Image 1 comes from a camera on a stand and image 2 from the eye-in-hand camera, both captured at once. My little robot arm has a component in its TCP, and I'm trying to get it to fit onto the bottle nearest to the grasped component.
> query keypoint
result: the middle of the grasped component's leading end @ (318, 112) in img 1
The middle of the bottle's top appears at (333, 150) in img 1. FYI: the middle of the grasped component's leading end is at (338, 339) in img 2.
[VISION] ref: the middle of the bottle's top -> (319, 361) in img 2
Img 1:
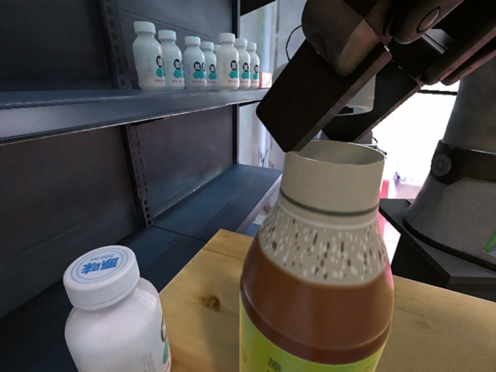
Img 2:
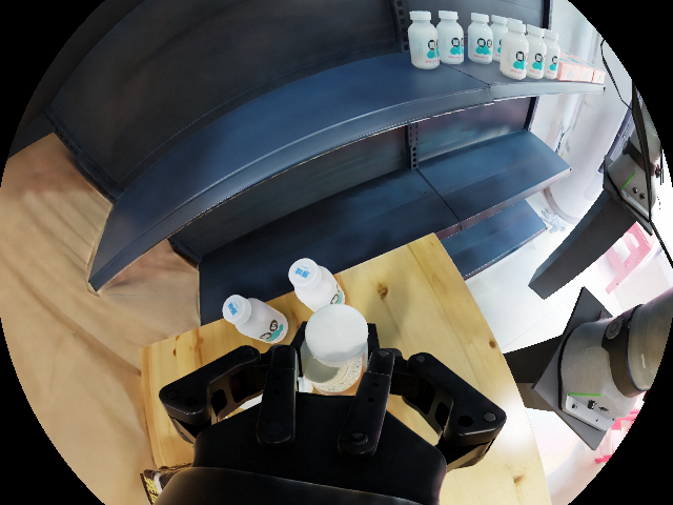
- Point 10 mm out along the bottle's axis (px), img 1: (338, 120)
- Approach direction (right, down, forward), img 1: [-0.02, 0.91, 0.41]
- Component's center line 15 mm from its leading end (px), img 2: (336, 331)
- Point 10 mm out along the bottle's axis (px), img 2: (315, 360)
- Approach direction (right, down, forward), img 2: [0.24, 0.48, 0.84]
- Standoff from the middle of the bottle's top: 0.0101 m
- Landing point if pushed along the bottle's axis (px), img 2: (341, 341)
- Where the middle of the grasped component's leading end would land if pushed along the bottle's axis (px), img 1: (315, 137)

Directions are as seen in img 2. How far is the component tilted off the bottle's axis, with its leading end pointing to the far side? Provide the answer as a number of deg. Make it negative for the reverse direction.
5

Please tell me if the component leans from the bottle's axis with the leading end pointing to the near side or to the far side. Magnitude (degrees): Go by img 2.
Far side, 5°

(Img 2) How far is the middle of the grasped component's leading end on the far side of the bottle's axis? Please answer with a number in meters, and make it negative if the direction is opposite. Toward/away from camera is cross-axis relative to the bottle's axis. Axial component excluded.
-0.0093

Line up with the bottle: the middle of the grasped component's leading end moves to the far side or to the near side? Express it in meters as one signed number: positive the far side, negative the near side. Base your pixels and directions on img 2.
0.0093

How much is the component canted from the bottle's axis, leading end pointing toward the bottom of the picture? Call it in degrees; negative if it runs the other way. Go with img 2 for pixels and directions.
12

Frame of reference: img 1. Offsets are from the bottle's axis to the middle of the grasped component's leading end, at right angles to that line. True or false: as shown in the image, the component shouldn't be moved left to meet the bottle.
True

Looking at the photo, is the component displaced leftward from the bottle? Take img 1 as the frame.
Yes
